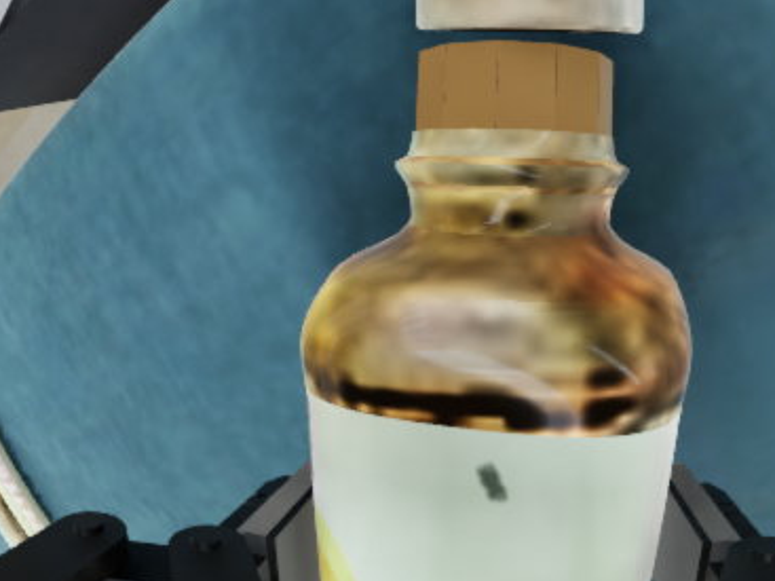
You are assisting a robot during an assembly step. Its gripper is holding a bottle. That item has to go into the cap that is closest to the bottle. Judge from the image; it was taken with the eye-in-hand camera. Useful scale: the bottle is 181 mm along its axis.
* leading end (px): (514, 59)
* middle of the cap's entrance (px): (529, 30)
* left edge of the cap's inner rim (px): (428, 29)
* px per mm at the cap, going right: 5.6
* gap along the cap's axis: 5.2 mm
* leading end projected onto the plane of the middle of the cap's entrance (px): (515, 30)

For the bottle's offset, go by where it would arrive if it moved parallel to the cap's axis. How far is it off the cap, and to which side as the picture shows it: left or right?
2.5 mm to the left

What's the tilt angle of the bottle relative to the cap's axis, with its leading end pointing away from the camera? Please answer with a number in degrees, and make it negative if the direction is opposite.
12

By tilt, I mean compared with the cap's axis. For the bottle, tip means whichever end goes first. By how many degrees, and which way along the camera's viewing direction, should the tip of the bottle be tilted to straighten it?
12° toward the camera
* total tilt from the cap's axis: 12°
